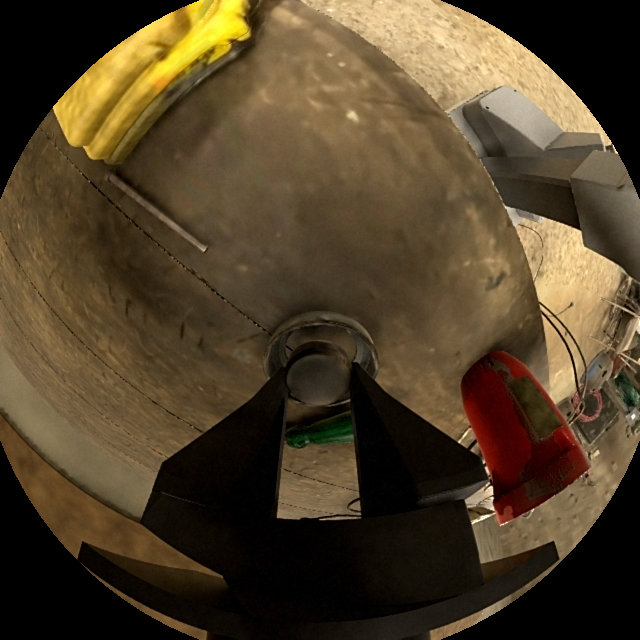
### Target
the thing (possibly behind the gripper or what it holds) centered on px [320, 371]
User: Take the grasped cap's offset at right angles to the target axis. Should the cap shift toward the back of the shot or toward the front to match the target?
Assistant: Toward the back
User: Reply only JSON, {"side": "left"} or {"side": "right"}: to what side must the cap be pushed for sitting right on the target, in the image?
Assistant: {"side": "right"}
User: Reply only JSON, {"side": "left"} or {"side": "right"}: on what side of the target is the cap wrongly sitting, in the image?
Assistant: {"side": "left"}
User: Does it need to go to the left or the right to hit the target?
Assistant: right
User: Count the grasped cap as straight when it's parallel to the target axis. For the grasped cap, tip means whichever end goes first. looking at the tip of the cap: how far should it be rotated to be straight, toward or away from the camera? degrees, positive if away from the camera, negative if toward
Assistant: -10°
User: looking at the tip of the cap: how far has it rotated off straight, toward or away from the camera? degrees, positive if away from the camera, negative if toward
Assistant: +10°
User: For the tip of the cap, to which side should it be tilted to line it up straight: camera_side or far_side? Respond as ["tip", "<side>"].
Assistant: ["tip", "camera_side"]
